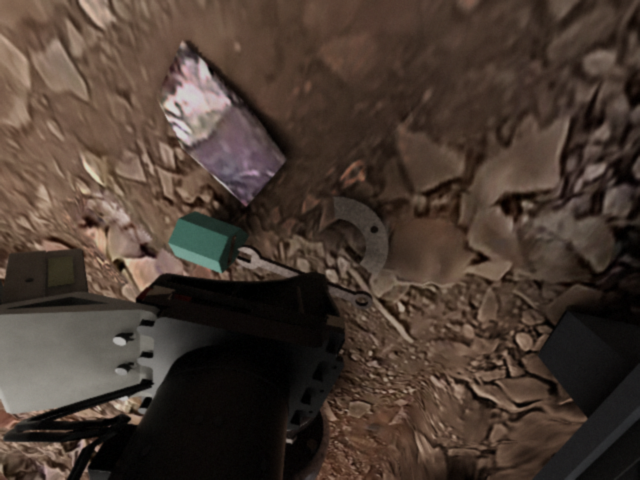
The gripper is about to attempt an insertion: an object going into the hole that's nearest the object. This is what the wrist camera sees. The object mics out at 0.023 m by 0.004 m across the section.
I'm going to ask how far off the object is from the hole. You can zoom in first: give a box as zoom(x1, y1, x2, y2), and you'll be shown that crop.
zoom(200, 200, 310, 310)
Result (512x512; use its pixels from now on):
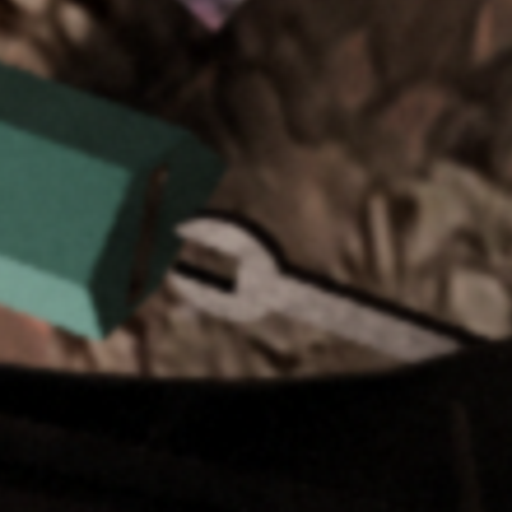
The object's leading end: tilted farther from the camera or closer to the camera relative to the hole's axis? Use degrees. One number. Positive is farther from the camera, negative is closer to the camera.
0
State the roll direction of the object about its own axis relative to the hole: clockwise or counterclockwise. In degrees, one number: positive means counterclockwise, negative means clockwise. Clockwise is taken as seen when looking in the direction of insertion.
11
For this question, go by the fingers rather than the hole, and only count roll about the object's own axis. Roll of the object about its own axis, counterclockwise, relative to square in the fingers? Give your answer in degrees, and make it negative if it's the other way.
10
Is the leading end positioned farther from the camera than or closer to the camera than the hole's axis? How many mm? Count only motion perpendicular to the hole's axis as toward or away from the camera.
Unclear from this view: somewhere between 11.0 mm closer and 0.0 mm. I'd look again from closer, or from another side.
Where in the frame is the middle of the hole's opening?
x=146, y=236
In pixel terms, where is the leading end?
x=176, y=245
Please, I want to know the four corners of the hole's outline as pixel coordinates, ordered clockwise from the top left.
x=149, y=184, x=165, y=171, x=144, y=283, x=128, y=298
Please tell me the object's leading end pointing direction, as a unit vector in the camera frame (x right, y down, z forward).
[-0.94, -0.35, 0.02]
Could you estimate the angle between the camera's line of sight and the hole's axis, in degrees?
71
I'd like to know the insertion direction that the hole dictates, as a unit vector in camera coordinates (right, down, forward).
[-0.94, -0.35, 0.03]
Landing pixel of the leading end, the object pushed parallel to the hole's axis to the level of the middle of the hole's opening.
x=144, y=233
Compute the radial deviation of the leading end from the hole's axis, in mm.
1.6
